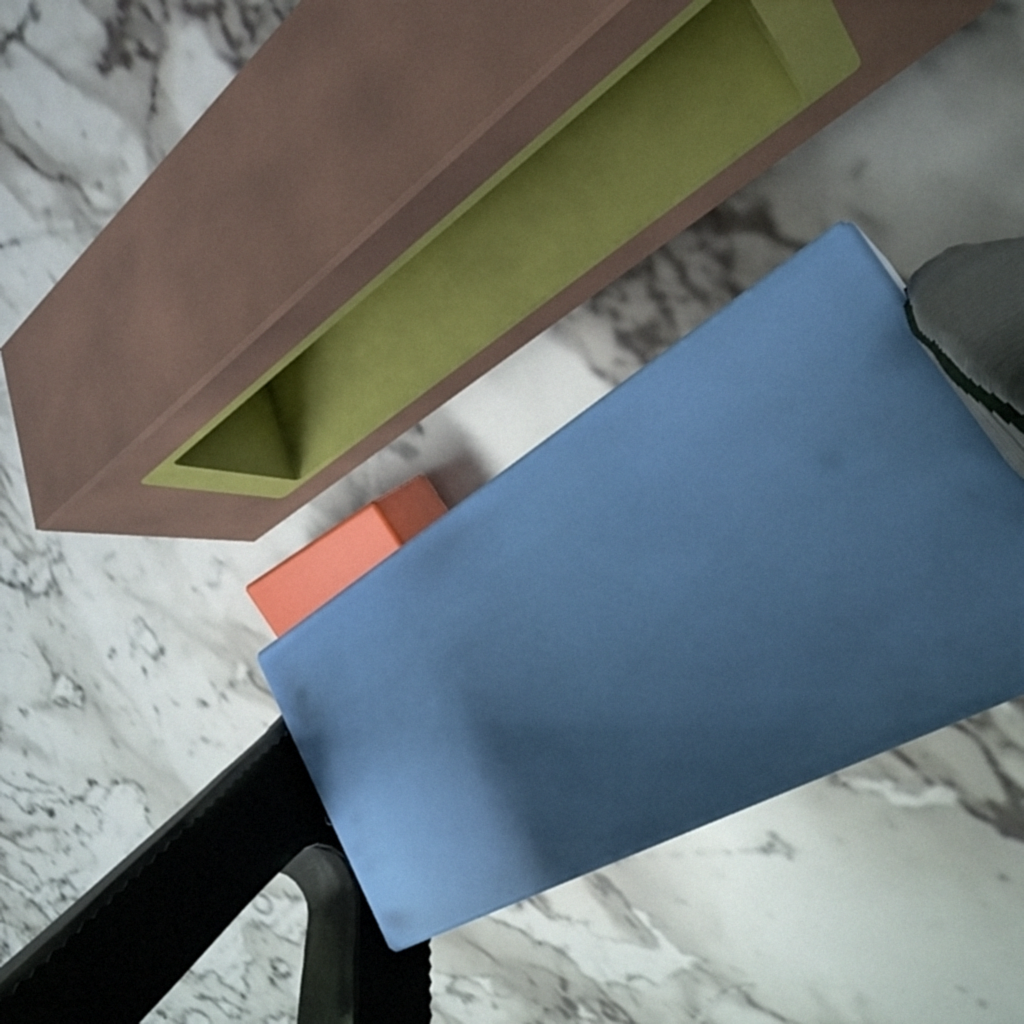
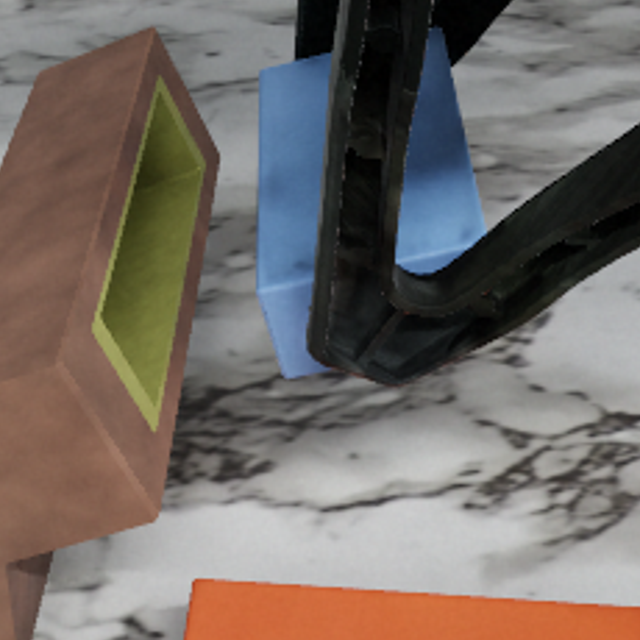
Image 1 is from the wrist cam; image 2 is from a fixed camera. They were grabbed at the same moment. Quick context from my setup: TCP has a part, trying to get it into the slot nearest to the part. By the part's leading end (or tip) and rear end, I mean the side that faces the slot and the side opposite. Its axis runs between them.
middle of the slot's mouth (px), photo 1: [456, 300]
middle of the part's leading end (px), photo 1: [531, 478]
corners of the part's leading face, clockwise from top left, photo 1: [251, 655], [846, 212], [884, 254], [357, 625]
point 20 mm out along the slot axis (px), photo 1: [539, 507]
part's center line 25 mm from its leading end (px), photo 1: [688, 759]
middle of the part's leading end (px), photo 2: [269, 210]
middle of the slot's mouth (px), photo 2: [157, 234]
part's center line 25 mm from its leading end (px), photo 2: [446, 170]
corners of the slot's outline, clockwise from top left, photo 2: [158, 90], [201, 170], [155, 409], [100, 317]
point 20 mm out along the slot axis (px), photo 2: [285, 189]
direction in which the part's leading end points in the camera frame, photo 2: [-0.96, 0.20, 0.19]
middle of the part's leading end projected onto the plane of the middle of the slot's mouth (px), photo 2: [162, 247]
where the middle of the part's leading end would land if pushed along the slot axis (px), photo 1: [463, 310]
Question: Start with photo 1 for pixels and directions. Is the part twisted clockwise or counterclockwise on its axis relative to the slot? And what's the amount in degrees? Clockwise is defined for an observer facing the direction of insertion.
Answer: counterclockwise, 1°
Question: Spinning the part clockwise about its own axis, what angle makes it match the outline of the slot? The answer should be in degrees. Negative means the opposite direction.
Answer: +1
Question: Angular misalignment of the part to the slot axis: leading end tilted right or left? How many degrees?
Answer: left, 7°
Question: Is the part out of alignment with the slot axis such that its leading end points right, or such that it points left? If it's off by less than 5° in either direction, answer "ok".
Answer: left
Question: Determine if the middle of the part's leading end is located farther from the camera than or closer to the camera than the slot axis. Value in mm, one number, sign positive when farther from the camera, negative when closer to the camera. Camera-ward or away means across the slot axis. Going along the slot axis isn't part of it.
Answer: +2.0
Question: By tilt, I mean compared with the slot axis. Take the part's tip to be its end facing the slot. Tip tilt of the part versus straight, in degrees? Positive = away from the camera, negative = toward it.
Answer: -7°
